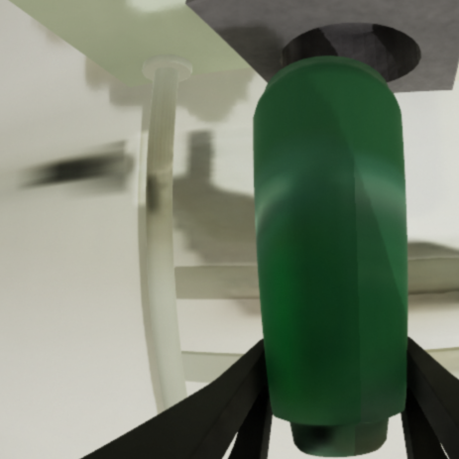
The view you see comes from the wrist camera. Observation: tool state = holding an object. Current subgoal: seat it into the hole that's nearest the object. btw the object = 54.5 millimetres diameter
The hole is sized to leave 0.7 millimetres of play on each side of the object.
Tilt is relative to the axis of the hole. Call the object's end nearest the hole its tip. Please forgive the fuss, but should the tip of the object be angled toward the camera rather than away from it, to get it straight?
Yes

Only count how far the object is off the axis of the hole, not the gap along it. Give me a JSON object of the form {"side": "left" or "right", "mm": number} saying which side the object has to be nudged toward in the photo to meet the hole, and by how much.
{"side": "right", "mm": 10.1}
